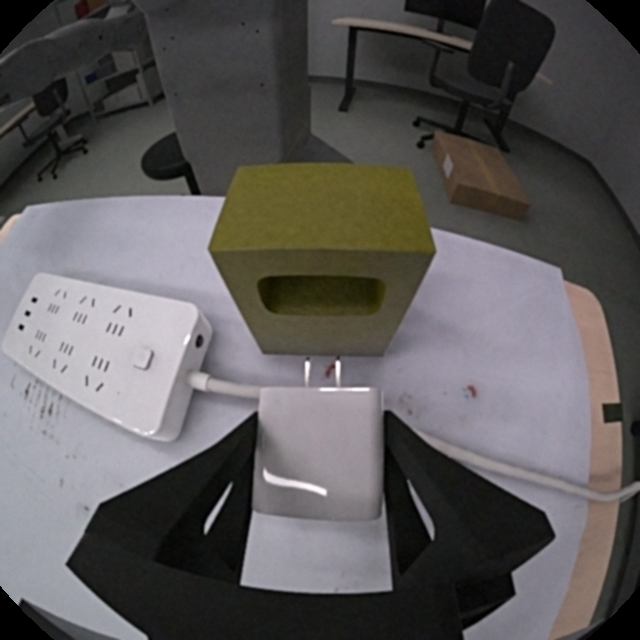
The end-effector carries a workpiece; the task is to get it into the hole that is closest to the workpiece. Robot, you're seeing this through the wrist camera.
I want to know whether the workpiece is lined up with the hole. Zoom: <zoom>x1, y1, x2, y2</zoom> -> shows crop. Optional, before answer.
<zoom>190, 240, 530, 580</zoom>
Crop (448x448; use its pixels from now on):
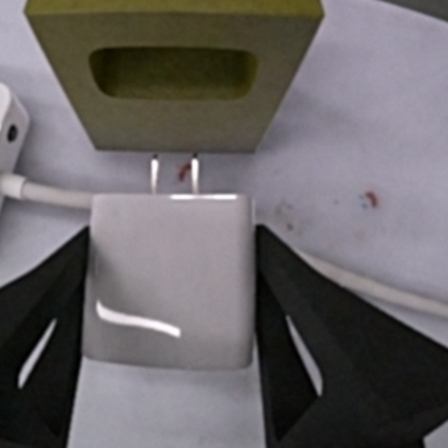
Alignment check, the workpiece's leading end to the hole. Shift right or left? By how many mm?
left, 2 mm
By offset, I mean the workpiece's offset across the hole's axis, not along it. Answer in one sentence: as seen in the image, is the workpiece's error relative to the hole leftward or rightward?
Its error is rightward.
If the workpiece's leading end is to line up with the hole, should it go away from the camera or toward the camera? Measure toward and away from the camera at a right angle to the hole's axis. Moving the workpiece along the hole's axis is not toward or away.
toward
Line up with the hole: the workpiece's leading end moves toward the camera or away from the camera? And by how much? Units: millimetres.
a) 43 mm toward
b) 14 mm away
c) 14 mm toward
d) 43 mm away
c
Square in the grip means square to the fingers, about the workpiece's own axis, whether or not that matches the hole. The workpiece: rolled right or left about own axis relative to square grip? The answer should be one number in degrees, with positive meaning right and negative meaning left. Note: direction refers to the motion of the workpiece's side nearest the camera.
-8.5
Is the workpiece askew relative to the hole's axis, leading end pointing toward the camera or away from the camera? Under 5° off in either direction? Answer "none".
none
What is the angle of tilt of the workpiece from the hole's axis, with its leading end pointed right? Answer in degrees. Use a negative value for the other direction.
0.4
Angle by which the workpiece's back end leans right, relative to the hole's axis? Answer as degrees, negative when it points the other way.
-0.4
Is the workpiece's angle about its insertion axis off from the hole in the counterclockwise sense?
Yes.
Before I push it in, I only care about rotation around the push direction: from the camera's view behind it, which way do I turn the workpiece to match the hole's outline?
Clockwise
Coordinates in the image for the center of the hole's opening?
[173, 76]
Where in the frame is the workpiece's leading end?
[176, 154]
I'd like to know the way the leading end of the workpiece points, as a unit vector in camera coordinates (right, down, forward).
[0.03, -0.90, 0.44]
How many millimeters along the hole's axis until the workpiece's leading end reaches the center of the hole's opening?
21 mm
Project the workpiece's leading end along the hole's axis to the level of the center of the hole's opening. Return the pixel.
[177, 97]
